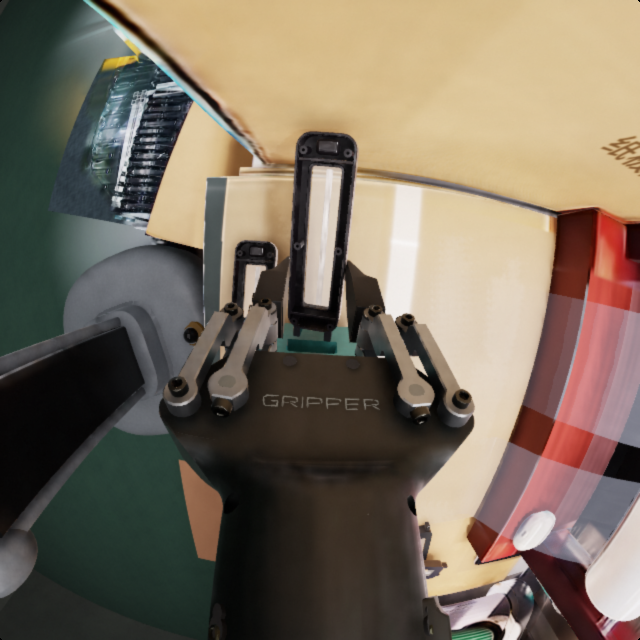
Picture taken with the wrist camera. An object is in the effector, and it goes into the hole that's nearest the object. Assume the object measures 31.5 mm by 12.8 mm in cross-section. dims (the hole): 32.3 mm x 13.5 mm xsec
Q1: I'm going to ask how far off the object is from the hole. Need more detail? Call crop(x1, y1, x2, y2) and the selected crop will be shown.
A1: crop(160, 140, 430, 410)
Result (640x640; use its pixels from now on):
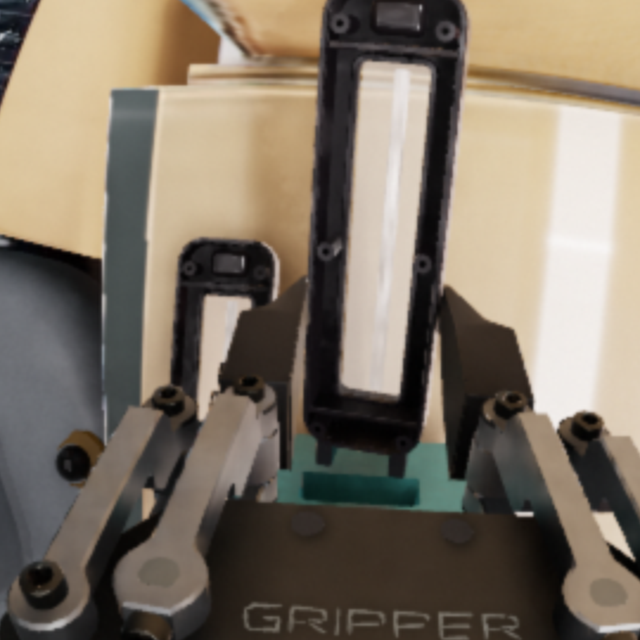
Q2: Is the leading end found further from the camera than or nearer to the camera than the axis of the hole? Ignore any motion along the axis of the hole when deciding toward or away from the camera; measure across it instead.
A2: further
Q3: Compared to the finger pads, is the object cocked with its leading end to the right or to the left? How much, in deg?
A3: 0°
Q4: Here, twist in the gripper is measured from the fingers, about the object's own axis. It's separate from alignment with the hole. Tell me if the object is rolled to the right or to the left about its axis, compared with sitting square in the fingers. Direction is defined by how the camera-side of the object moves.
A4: left
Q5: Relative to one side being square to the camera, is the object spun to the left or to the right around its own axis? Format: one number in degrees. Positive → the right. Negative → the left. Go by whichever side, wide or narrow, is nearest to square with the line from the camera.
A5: -9
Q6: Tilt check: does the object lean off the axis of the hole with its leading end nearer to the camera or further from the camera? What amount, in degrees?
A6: 0°
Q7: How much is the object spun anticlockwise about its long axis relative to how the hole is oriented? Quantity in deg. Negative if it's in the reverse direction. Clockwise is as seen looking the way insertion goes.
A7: -11
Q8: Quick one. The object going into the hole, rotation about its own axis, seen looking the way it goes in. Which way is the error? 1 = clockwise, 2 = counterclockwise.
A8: 1
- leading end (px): (361, 464)
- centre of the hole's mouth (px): (359, 489)
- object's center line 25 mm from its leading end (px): (368, 382)
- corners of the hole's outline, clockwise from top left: (302, 471), (418, 478), (420, 507), (297, 499)
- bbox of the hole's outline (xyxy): [297, 471, 420, 507]
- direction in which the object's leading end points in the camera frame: [-0.08, 0.86, 0.50]
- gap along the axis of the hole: 5 mm
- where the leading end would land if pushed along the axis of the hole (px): (360, 478)
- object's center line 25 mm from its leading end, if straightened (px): (367, 382)
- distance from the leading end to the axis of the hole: 5 mm
